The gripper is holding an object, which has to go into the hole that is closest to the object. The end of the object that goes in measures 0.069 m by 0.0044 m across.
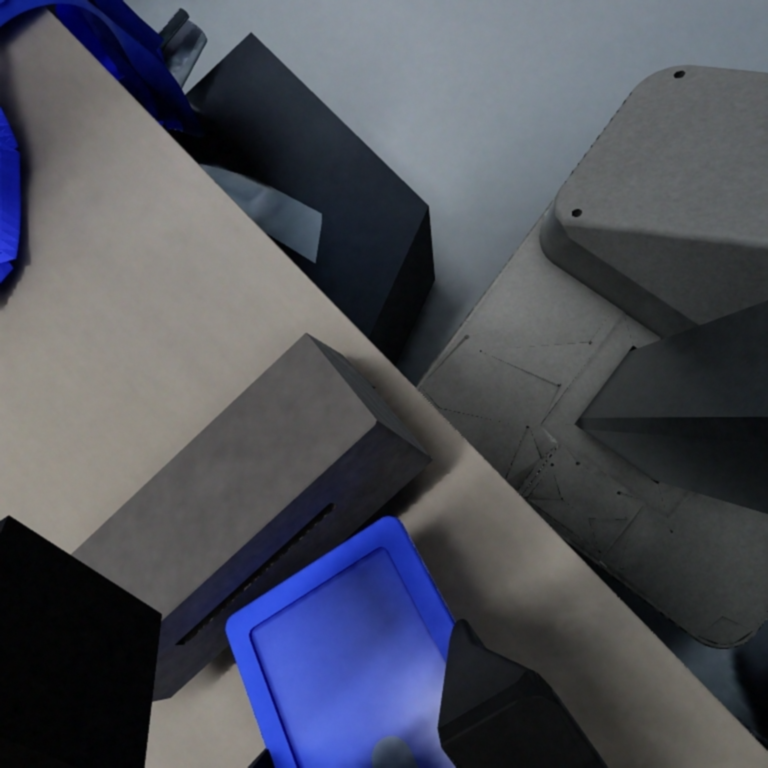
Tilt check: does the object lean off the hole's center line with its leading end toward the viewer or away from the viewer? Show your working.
If it were straight, the object would be seen about 70° from end-on
It's seen about 76° from end-on
Its rear end leans 76 - 70 = 6° away from the viewer, so its leading end points toward the viewer
Final answer: Toward

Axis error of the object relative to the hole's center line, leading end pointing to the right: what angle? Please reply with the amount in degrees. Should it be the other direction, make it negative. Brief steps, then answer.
Leading end at (308, 566)
50 mm back along its center line: (377, 725)
If it were straight, that would be at (396, 711)
The difference has a component of 23.0 px to the left
At about 3.68 px/mm, that's 23.0 / 3.68 = 6.2 mm
Its rear end leans asin(6.2 / 50) = 7° that way, so its leading end points to the right
Final answer: 7

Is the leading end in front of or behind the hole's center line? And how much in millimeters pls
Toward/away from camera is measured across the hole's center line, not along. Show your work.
Leading end at (308, 566), hole at (256, 575)
Gap along the axis ≈ 7.4 mm
Pushed straight in, it lands at (296, 548)
Its miss has a component of 0.0 px toward the viewer
Scale that way ≈ 1.15 px/mm
Offset = 0.0 / 1.15 = 0.0 mm
Final answer: 0.0 mm

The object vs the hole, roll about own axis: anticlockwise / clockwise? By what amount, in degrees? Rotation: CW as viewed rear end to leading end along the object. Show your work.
Across its leading end, its midline runs from (227, 618) to (391, 512)
Matched to the hole, that would run from (229, 618) to (390, 512)
So it's rolled about 1° clockwise
Final answer: Clockwise, 1°

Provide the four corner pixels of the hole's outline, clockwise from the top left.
(173, 645), (330, 502), (338, 504), (185, 644)

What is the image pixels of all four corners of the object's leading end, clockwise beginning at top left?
(223, 619), (389, 512), (394, 513), (231, 618)

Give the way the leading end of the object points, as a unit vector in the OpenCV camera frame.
[-0.46, -0.77, 0.45]

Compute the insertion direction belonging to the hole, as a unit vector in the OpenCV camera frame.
[-0.56, -0.66, 0.50]

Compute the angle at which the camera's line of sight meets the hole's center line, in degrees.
68°

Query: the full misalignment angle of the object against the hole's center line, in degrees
9°
